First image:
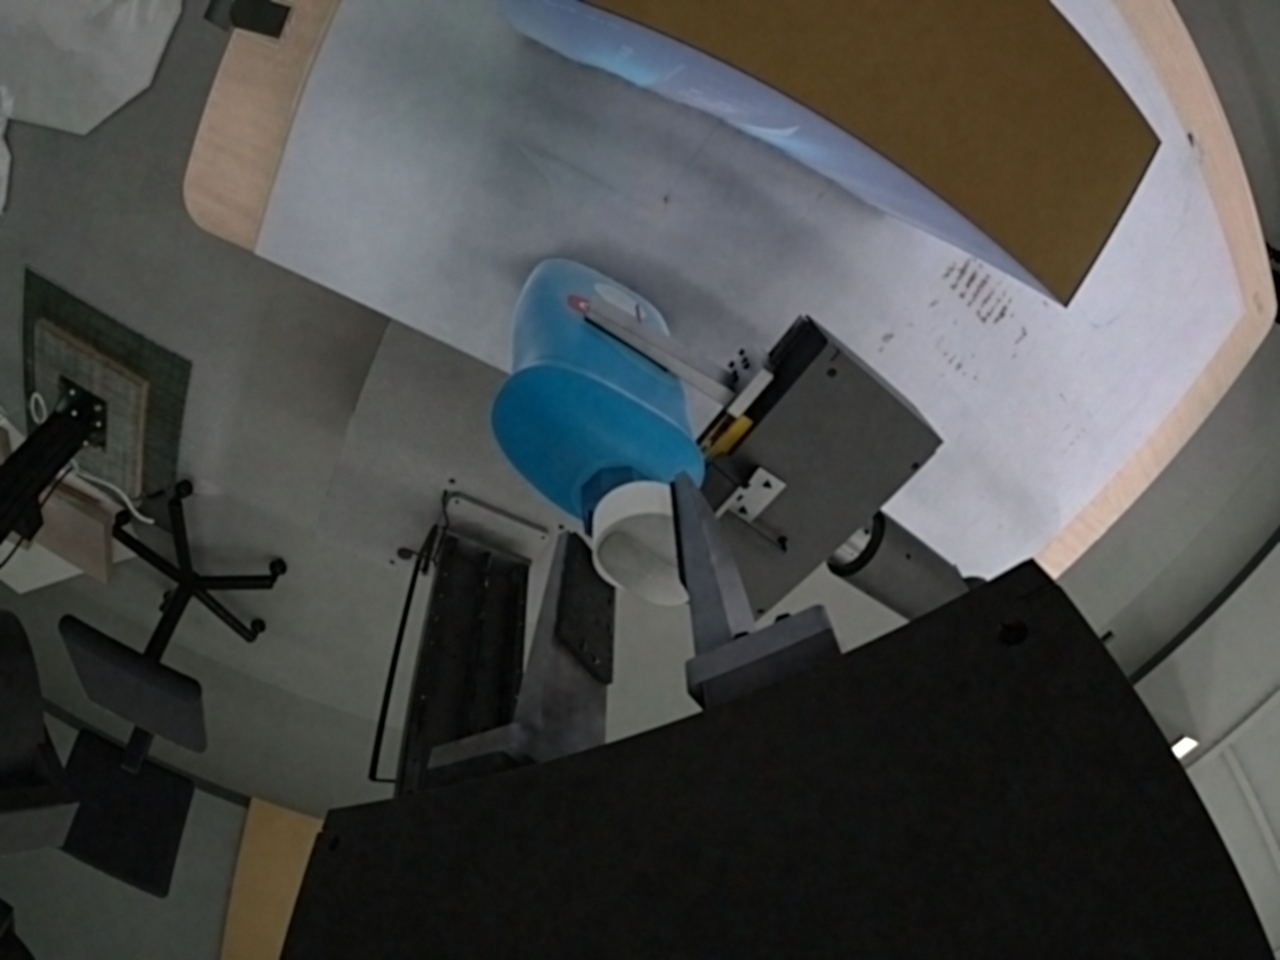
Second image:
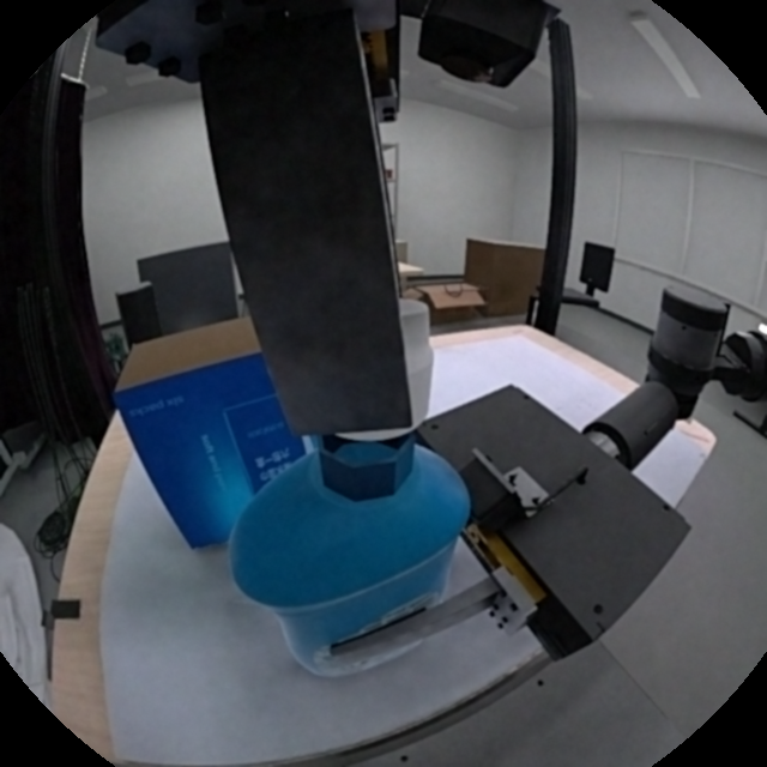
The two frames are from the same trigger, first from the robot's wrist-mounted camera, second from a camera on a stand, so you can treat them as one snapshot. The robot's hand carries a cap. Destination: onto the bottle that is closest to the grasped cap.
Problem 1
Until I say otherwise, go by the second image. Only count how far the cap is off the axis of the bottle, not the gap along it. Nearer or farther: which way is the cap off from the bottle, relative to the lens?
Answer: Farther
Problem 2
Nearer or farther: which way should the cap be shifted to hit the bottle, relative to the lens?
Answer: Nearer
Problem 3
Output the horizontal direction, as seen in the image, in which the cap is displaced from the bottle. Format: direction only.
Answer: right
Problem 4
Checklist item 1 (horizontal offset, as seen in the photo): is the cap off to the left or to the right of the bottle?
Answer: Right
